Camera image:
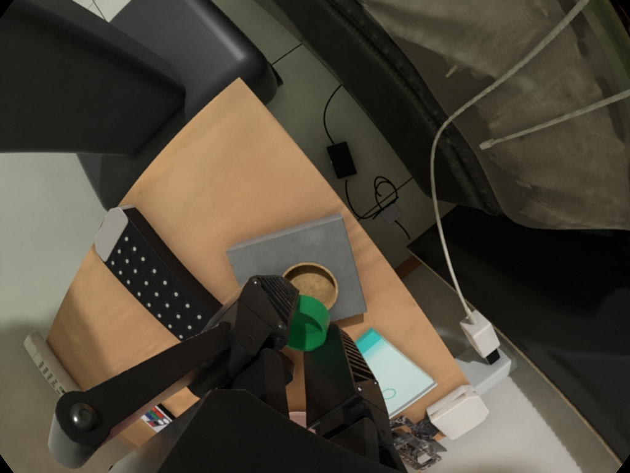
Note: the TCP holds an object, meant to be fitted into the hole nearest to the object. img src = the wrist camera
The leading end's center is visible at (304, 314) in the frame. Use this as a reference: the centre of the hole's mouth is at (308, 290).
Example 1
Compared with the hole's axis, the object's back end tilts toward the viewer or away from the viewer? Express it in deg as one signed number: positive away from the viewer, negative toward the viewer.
+11
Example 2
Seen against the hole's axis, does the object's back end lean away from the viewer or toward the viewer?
Away
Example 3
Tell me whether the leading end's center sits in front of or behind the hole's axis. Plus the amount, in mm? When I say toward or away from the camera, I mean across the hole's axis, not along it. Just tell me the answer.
12.2 mm behind
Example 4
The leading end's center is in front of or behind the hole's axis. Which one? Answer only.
Behind
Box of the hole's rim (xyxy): [280, 264, 335, 314]
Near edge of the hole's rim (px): (311, 264)
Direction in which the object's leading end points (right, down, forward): [0.19, -0.36, 0.91]
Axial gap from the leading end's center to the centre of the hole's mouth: 7.5 mm
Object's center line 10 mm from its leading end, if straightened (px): (303, 323)
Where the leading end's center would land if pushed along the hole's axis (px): (305, 308)
